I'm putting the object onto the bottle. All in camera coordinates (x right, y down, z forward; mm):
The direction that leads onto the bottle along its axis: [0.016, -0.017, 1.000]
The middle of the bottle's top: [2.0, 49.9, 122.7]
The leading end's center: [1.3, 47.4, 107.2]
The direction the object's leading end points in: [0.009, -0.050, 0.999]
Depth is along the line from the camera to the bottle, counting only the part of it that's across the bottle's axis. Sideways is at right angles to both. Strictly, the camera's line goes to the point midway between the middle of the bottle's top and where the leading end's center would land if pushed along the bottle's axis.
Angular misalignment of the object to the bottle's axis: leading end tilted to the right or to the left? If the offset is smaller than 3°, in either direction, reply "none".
none
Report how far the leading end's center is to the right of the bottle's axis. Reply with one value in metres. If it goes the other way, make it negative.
-0.0005
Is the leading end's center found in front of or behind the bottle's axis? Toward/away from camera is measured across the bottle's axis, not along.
in front
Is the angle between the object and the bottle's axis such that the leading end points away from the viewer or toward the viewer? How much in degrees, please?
toward, 2°
